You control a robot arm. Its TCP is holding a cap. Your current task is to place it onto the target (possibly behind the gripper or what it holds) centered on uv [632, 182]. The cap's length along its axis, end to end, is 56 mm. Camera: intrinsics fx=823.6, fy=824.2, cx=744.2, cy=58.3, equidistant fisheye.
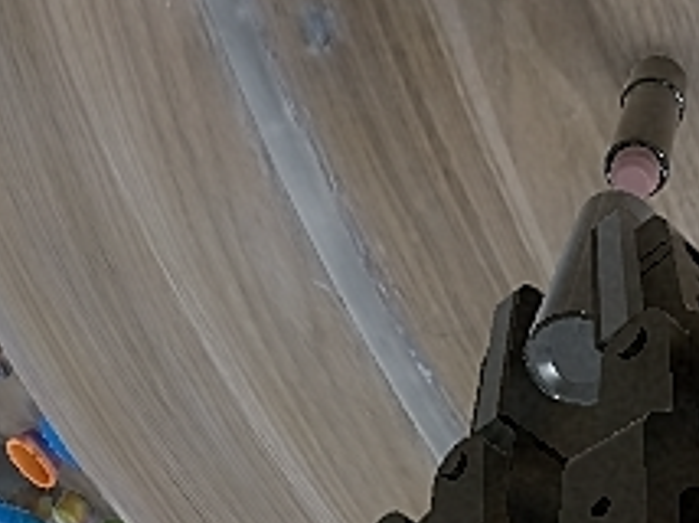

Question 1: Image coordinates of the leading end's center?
x=617, y=229
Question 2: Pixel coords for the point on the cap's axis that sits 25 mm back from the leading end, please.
x=603, y=278
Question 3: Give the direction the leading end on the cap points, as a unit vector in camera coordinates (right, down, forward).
[-0.04, -0.19, 0.98]
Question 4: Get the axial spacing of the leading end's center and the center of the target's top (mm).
13
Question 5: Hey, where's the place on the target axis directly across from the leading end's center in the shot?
x=626, y=208
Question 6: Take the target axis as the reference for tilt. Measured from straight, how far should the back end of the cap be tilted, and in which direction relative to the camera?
7°, away from the camera
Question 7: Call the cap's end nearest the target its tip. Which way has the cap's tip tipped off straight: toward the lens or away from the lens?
Away from the lens, by 7°.
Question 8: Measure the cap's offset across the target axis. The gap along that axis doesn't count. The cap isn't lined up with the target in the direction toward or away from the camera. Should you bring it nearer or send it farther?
Nearer
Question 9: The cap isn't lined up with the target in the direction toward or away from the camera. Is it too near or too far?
Too far
